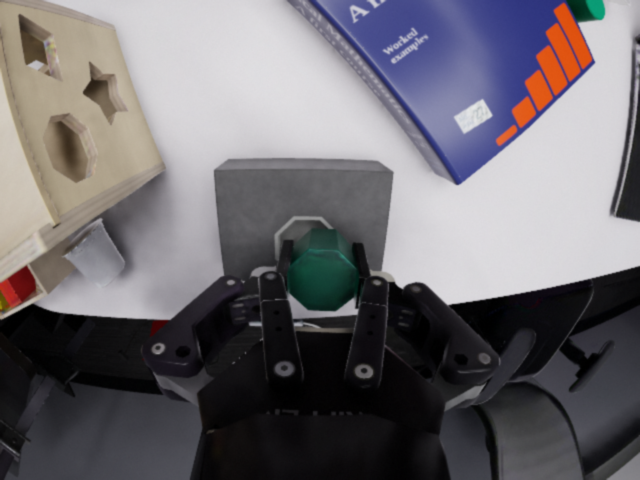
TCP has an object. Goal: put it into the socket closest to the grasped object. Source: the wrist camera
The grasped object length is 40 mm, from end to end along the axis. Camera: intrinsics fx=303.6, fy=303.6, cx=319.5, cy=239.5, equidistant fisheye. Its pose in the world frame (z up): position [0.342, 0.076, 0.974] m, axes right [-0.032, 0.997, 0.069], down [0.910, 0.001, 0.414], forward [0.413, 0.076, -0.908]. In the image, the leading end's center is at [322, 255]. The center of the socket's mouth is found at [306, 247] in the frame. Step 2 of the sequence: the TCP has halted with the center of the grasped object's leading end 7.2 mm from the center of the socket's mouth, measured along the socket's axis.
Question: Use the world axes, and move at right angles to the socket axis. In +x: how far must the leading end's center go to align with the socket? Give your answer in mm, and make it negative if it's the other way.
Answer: -2.6
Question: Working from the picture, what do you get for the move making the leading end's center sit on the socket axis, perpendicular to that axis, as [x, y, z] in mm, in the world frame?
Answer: [-2.6, -10.1, 0.0]
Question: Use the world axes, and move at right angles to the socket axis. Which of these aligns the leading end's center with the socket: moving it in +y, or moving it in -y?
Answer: -y
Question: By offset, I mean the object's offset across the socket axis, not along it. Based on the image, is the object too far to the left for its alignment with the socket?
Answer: No
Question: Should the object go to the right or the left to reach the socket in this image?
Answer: The left
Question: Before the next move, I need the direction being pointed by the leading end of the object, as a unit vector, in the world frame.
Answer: [0.10, 0.09, -0.99]
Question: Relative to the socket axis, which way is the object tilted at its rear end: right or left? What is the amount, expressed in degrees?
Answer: left, 4°
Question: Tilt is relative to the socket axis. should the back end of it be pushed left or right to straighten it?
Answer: right
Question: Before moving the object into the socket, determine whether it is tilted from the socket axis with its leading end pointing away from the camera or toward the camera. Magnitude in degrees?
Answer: away, 6°
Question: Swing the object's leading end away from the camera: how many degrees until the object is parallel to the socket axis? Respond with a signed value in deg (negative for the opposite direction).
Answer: -6
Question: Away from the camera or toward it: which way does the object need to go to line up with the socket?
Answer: toward
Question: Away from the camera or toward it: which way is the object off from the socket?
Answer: away
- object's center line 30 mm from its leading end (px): [322, 275]
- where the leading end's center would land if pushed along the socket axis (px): [321, 250]
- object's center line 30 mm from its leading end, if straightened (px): [326, 279]
